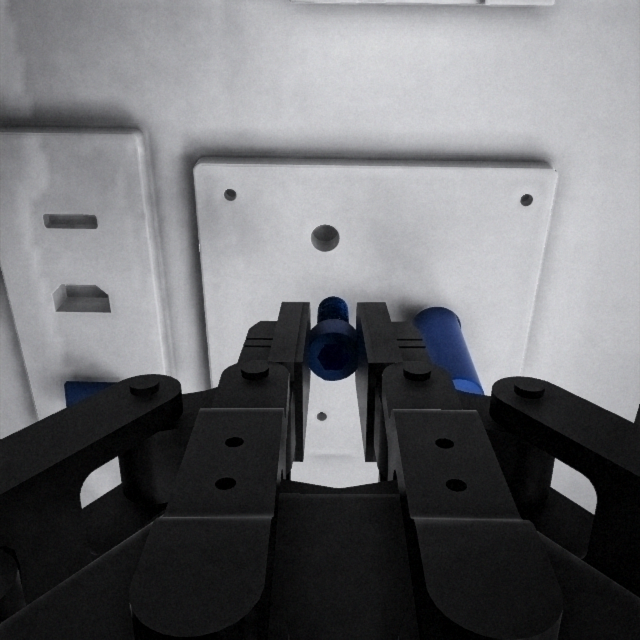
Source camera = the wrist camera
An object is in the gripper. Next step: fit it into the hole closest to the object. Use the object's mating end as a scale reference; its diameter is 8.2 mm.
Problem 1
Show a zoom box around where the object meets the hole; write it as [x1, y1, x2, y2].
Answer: [240, 200, 460, 420]
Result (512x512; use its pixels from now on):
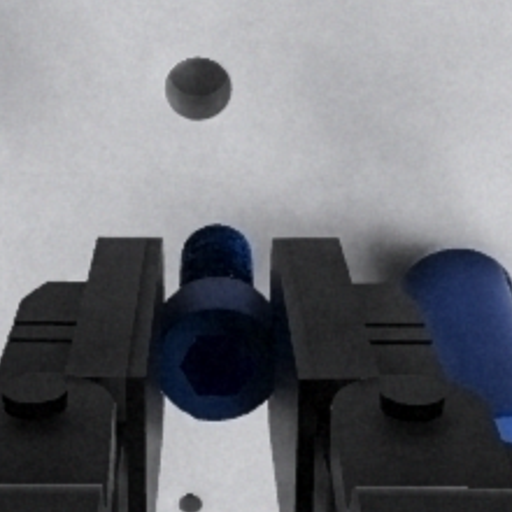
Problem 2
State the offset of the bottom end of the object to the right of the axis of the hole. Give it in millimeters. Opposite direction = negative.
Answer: +2.4
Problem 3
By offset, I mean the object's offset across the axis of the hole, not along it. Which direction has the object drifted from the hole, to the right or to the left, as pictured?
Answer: It has drifted to the right.
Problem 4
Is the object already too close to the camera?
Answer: No
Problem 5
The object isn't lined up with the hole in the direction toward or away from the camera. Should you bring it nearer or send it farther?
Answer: Nearer
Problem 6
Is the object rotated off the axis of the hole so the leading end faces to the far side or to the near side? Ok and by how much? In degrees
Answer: 5° to the far side
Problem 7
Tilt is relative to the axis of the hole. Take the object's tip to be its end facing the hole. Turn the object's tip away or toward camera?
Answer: toward
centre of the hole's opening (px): [197, 89]
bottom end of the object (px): [216, 256]
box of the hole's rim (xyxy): [165, 58, 230, 119]
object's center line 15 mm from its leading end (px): [217, 310]
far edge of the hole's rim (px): [197, 120]
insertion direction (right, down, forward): [0.01, -0.47, 0.88]
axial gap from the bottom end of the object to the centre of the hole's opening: 35.6 mm
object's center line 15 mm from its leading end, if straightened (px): [216, 320]
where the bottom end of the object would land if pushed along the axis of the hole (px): [215, 137]
